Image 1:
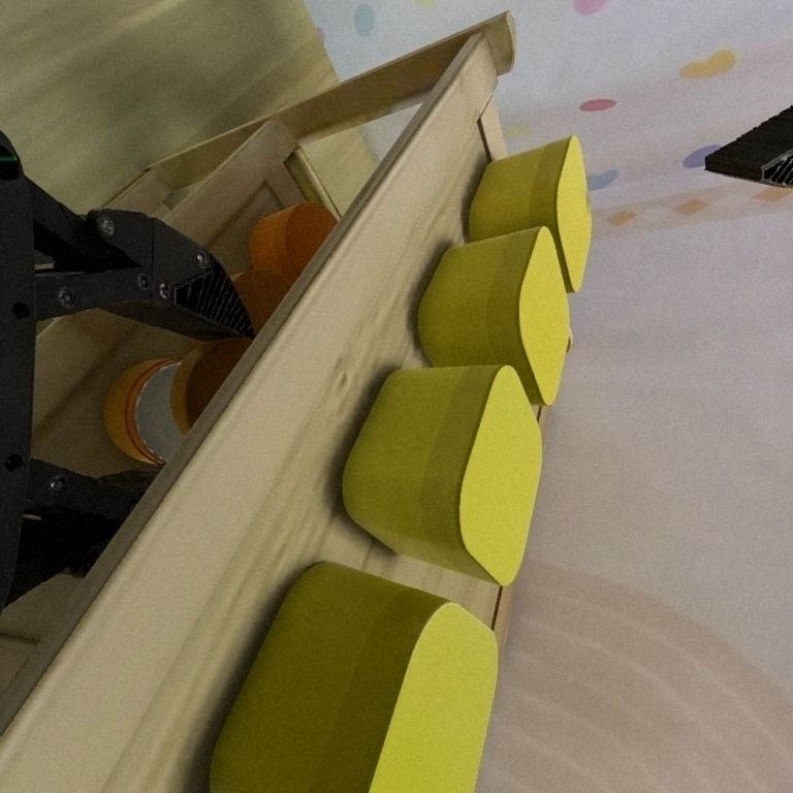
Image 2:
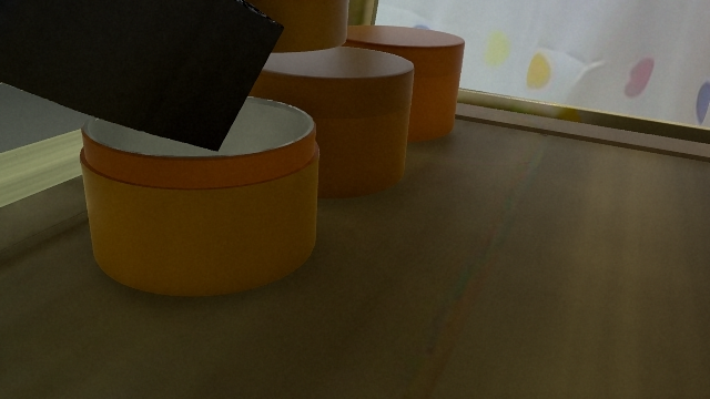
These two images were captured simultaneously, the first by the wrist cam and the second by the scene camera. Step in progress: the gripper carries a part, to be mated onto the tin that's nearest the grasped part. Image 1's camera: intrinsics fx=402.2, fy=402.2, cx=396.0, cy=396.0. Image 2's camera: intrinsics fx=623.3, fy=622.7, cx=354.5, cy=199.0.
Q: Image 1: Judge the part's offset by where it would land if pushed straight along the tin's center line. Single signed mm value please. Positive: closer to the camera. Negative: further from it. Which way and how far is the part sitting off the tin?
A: -5.9

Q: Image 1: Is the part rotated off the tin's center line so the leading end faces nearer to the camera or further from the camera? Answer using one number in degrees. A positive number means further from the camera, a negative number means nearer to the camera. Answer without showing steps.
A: -0.5

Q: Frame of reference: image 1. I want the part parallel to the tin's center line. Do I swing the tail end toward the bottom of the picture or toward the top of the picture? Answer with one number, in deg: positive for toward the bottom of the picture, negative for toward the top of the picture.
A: 0.8

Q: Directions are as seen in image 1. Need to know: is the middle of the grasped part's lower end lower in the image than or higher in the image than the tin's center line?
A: Higher

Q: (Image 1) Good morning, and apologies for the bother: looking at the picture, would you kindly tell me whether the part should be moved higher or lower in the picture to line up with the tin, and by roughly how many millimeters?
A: Lower, by 7.8 mm
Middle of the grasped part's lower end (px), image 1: (229, 397)
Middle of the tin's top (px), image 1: (194, 413)
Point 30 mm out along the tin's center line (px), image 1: (232, 416)
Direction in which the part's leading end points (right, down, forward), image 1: [-0.83, 0.00, 0.56]
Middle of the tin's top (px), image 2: (203, 119)
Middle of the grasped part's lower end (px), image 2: (230, 32)
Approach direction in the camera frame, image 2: [-0.06, 0.92, 0.39]
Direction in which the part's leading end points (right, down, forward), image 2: [-0.07, 0.92, 0.38]
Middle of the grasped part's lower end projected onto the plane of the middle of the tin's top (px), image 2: (231, 110)
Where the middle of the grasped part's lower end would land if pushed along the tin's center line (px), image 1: (207, 397)

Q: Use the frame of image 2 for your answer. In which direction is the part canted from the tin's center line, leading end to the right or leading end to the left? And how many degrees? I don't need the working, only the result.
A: 0.5° left
